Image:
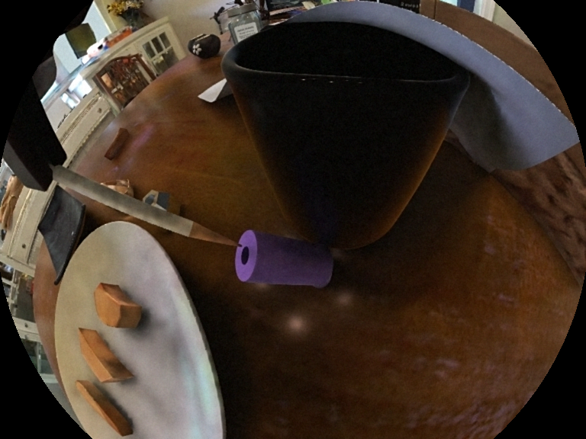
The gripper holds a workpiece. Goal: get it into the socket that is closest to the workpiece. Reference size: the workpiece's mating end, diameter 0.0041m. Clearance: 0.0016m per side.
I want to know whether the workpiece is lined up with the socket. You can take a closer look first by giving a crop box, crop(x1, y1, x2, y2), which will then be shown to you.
crop(160, 180, 270, 290)
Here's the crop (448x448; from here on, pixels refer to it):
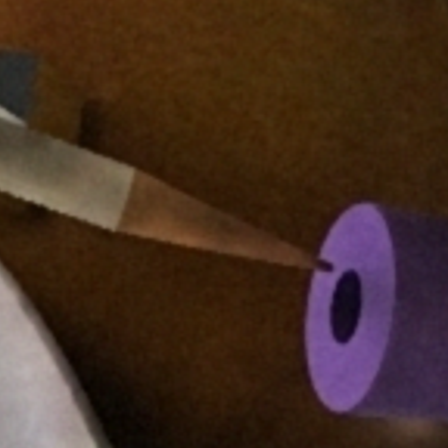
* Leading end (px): x=332, y=268
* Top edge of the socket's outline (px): x=351, y=269
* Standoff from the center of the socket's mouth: 1.8 mm
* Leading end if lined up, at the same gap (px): x=328, y=304
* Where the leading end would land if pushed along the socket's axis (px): x=349, y=271
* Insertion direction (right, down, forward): [0.79, 0.21, 0.57]
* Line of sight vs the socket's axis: 66°
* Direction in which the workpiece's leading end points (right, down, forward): [0.78, 0.34, 0.53]
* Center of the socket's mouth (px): x=345, y=306
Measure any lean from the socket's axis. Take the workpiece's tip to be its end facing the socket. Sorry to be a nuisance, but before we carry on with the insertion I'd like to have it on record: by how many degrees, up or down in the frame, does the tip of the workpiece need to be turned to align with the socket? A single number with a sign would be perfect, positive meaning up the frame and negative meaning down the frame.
+7°
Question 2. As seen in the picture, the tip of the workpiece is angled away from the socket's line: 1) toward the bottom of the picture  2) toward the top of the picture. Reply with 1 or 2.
1
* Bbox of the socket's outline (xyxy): [330, 269, 362, 344]
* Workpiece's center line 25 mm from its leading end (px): x=80, y=182
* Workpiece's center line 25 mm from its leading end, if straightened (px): x=71, y=218
